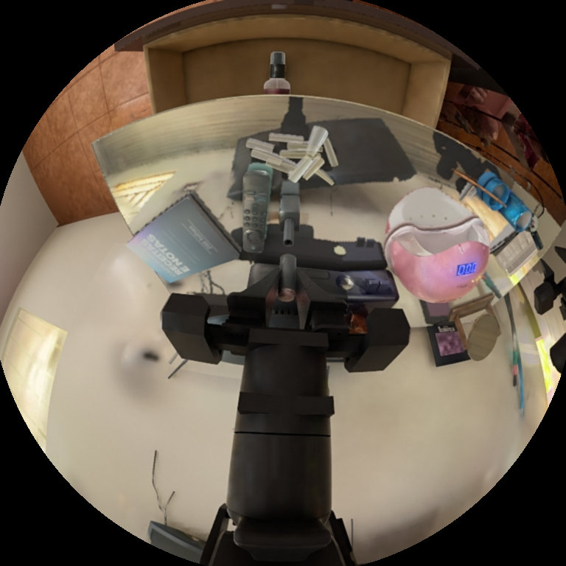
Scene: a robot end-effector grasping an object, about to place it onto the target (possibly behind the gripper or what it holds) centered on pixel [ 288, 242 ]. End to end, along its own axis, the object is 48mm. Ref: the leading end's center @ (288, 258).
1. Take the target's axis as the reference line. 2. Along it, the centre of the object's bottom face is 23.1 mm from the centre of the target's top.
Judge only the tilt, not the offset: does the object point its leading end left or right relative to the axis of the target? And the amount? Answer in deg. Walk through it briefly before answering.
Leading end at (288, 258)
30 mm back along its center line: (286, 283)
If it were straight, that would be at (287, 281)
The difference has a component of 0.3 px left
At about 1.01 px/mm, that's 0.3 / 1.01 = 0.3 mm
Its rear end leans asin(0.3 / 30) = 1° that way, so its leading end points right
Answer: right, 1°
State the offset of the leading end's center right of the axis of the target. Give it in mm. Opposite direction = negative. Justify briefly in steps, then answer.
Leading end at (288, 258), target at (288, 242)
Gap along the axis ≈ 23.1 mm
Pushed straight on, it lands at (288, 244)
Its miss has a component of 0.4 px right
Scale that way ≈ 0.87 px/mm
Offset = 0.4 / 0.87 = 0.5 mm
Answer: 0.5
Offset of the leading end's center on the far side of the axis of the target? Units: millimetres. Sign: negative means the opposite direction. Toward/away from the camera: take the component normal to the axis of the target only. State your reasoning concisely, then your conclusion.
Leading end at (288, 258), target at (288, 242)
Gap along the axis ≈ 23.1 mm
Pushed straight on, it lands at (288, 244)
Its miss has a component of 1.1 px farther from the camera
Scale that way ≈ 0.64 px/mm
Offset = 1.1 / 0.64 = 1.7 mm
Answer: 1.7
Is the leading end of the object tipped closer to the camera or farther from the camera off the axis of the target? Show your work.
If it were straight, the object would be seen about 47° from end-on
It's seen about 54° from end-on
Its rear end leans 54 - 47 = 7° farther from the camera, so its leading end points closer to the camera
Answer: closer
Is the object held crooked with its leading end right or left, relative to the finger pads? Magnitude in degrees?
0°
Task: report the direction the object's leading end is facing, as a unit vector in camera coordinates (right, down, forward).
[0.06, -0.87, 0.49]
